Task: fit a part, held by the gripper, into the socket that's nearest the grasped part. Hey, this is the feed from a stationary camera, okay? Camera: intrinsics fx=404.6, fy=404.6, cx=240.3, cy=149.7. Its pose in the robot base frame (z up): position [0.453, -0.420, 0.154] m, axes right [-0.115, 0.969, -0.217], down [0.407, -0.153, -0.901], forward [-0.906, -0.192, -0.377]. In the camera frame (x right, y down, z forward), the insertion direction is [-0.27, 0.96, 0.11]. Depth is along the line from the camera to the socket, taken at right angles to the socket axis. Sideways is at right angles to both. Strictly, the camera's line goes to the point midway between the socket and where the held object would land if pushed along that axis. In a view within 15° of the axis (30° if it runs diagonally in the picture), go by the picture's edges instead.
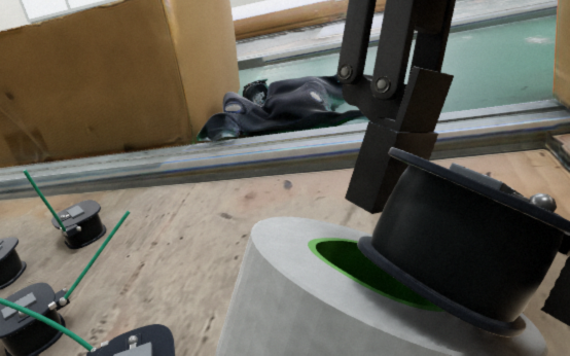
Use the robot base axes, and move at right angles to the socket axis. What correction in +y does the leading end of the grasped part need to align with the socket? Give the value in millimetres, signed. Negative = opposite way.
-4.8
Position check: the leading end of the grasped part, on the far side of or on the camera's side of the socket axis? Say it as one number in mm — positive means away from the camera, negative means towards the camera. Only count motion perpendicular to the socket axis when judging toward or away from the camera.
-16.3
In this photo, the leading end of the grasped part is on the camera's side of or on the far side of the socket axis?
Camera's side
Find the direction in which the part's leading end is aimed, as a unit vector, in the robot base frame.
[0.31, -0.56, -0.77]
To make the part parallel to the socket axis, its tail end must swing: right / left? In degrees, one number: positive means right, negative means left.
-8
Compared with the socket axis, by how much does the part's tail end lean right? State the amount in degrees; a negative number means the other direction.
+8
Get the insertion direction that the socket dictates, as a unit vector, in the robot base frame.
[0.32, -0.43, -0.84]
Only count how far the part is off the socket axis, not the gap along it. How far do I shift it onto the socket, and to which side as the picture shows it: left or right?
10.6 mm to the left
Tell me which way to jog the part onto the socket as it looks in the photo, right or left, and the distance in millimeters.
Left, 10.6 millimeters
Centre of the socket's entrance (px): (383, 268)
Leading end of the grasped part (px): (434, 283)
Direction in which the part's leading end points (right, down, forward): [-0.41, 0.91, 0.12]
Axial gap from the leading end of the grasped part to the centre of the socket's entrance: 5.8 mm
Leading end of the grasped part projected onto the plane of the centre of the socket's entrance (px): (424, 309)
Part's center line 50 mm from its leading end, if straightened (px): (521, 39)
